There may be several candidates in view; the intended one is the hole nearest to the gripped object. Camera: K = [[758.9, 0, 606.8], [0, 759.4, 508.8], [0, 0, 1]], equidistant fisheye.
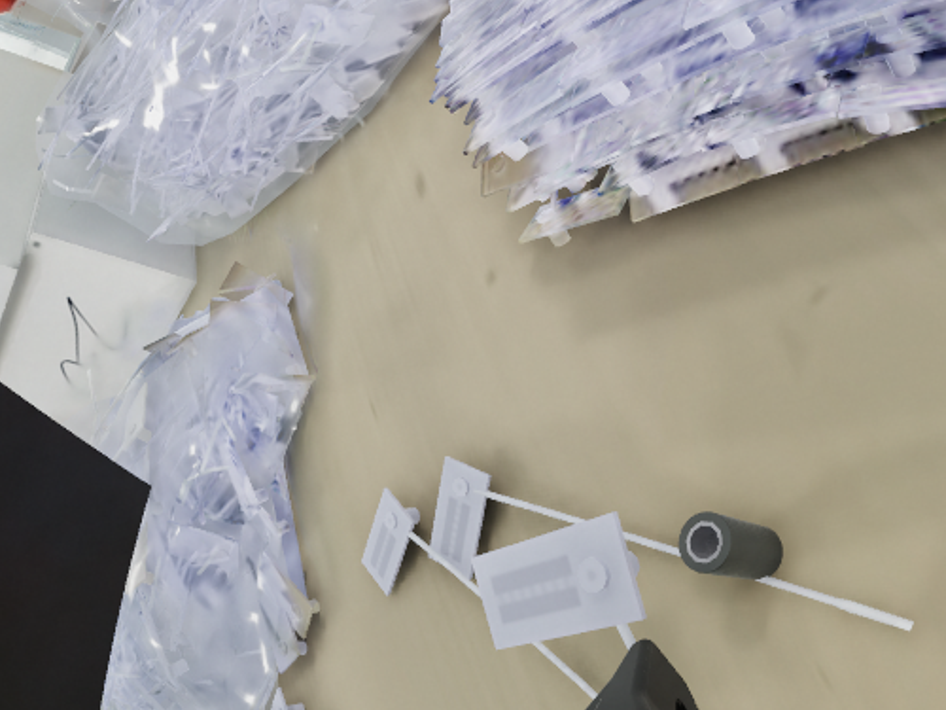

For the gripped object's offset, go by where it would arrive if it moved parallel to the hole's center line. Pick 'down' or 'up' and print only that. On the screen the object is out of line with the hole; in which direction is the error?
down

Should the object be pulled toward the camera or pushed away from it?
pushed

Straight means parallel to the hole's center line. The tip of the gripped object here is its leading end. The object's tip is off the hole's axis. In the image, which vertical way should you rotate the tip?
Down

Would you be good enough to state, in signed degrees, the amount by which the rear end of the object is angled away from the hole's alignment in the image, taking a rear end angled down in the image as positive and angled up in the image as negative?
+13°

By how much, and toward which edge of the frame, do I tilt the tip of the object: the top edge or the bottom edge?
13° toward the bottom edge

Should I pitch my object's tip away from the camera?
No.

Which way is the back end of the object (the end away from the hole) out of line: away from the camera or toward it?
Toward it

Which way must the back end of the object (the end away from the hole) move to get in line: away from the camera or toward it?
Away from the camera
